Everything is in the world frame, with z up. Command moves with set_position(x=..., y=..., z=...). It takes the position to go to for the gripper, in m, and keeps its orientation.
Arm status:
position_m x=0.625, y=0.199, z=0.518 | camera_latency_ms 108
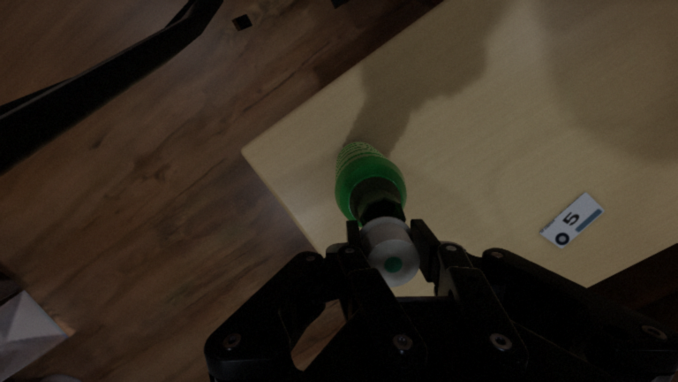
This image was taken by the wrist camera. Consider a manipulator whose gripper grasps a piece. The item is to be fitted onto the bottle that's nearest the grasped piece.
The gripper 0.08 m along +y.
set_position(x=0.625, y=0.279, z=0.518)
